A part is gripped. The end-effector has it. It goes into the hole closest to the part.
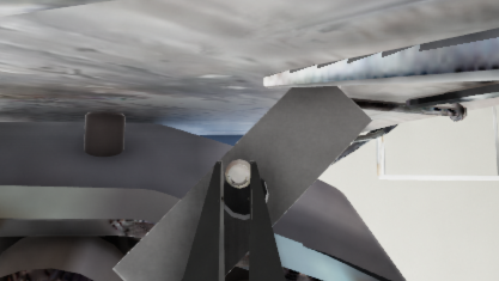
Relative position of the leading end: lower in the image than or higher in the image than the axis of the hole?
Higher
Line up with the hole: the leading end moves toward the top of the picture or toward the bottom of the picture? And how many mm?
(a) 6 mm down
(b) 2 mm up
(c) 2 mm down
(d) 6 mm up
a
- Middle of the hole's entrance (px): (244, 194)
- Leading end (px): (239, 173)
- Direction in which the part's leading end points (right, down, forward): [-0.03, 0.13, 0.99]
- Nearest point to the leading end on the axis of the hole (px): (244, 195)
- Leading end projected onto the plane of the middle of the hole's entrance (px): (239, 173)
